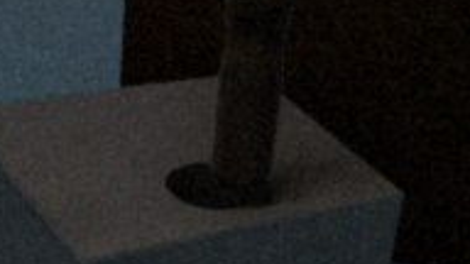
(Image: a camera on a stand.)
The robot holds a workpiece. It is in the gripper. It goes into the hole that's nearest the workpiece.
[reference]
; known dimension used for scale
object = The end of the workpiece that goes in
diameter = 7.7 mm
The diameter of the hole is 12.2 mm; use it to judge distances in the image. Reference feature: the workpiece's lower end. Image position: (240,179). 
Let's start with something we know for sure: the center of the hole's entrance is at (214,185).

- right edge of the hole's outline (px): (262,190)
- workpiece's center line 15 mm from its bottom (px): (251,72)
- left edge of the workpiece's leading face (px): (208,175)
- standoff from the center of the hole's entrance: 2.4 mm
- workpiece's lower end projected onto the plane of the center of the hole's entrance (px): (238,195)
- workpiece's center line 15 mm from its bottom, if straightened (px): (250,71)

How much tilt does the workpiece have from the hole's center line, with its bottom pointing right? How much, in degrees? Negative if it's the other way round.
-0.5

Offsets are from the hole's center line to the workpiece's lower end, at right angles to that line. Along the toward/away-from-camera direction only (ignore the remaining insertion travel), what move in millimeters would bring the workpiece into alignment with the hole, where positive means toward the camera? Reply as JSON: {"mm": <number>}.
{"mm": -1.8}

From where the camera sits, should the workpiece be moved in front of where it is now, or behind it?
behind
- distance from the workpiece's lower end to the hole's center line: 3.6 mm
